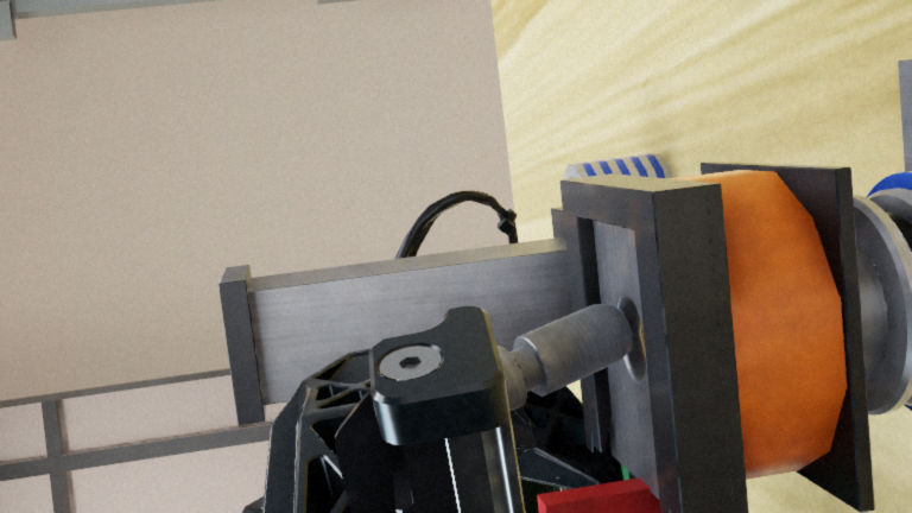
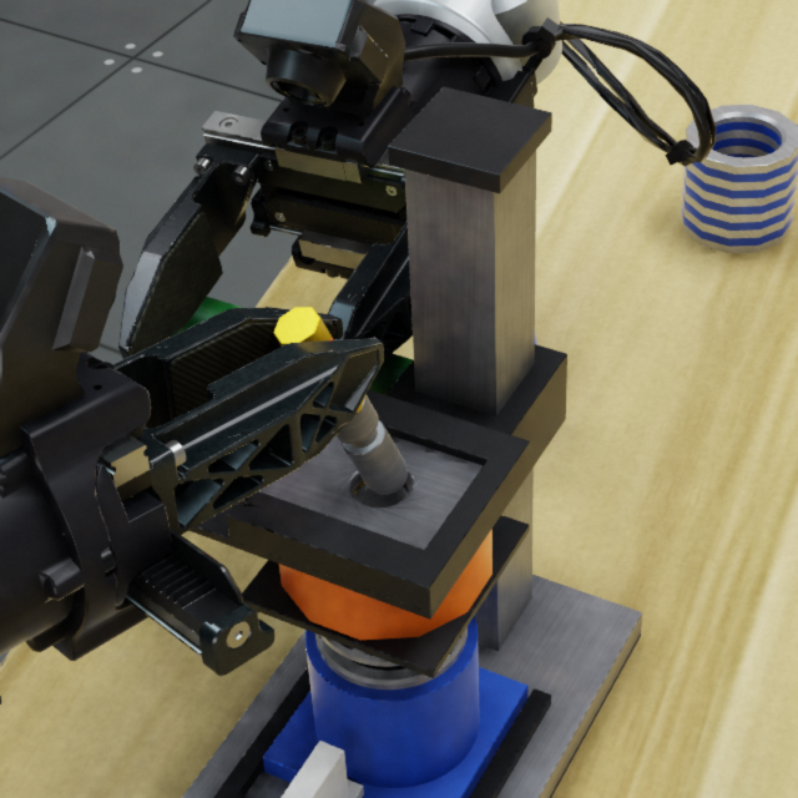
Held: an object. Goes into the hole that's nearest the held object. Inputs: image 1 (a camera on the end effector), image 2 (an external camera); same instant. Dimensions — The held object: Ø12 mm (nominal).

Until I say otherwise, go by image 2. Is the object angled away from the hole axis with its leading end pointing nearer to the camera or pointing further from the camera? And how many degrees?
9° further

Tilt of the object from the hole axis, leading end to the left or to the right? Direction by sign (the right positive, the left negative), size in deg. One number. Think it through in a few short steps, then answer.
Leading end at (389, 479)
50 mm back along its center line: (321, 365)
If it were straight, that would be at (380, 333)
The difference has a component of 60.9 px to the left
At about 4.05 px/mm, that's 60.9 / 4.05 = 15.0 mm
Its back end leans asin(15.0 / 50) = 17° that way, so its leading end points to the right
So: 17
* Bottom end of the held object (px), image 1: (617, 327)
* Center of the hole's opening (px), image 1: (630, 338)
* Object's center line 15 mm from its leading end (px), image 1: (553, 356)
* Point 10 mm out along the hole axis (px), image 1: (581, 346)
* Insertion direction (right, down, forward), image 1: [0.98, -0.13, 0.15]
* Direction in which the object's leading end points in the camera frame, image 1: [0.86, -0.33, 0.39]
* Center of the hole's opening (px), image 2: (380, 484)
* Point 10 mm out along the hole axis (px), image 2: (378, 457)
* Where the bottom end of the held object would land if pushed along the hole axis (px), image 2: (389, 485)
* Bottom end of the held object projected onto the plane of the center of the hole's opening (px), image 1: (628, 326)

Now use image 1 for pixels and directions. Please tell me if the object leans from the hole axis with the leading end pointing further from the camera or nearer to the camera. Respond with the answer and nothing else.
Further

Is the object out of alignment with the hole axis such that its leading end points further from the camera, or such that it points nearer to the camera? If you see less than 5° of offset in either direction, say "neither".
Further

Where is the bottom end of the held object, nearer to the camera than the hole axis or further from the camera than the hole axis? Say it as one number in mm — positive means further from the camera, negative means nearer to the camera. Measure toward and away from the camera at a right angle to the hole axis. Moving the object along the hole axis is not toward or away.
0.3
